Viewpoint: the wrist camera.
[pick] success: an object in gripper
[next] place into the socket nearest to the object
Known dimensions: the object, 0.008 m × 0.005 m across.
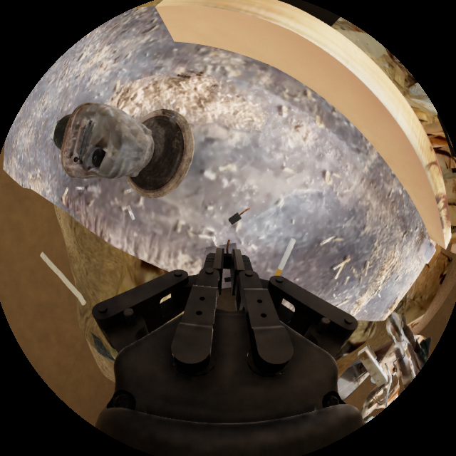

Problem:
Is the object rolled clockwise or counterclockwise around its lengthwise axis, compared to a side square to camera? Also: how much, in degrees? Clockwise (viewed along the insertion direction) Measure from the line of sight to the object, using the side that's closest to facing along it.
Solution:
Unclear from this view: probably between 3.0° clockwise and 40.0° counterclockwise. A closer look or another angle would help.

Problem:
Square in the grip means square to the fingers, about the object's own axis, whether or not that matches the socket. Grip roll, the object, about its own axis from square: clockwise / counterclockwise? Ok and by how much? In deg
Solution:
Can't tell exactly from this view: probably between 32.0° clockwise and 11.0° counterclockwise. I'd look again from closer, or from another side.

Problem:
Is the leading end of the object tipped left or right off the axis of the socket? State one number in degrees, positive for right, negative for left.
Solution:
-14.9

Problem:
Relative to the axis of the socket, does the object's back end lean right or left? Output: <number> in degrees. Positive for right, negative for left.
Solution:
+14.9

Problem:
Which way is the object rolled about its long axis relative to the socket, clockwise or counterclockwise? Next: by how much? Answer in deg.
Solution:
Can't tell exactly from this view: somewhere between 25.0° clockwise and 18.0° counterclockwise. A closer look or another angle would help.

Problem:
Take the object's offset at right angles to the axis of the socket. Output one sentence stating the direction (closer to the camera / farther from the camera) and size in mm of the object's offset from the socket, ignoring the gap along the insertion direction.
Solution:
The object is 3.0 mm farther from the camera.

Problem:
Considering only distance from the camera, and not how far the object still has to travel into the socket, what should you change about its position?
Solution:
Move it closer to the camera

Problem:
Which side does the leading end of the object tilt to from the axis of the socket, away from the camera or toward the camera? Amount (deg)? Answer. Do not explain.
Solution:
away, 5.4°

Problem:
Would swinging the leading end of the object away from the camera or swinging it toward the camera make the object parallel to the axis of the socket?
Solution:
toward

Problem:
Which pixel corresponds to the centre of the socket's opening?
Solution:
[229, 279]

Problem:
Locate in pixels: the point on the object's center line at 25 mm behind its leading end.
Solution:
[228, 244]

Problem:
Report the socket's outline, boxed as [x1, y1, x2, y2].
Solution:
[223, 276, 234, 282]

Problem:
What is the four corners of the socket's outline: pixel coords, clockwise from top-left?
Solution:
[223, 277], [234, 276], [234, 281], [223, 282]

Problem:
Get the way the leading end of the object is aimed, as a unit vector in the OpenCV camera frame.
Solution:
[-0.08, 0.90, 0.43]

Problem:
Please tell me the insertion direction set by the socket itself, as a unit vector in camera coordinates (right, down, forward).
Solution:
[0.19, 0.91, 0.38]

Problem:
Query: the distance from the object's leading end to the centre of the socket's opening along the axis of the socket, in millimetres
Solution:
12.1 mm

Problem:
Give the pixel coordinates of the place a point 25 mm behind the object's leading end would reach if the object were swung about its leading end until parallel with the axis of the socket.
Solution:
[220, 243]

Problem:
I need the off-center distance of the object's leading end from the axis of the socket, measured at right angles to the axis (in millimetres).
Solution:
3.1 mm
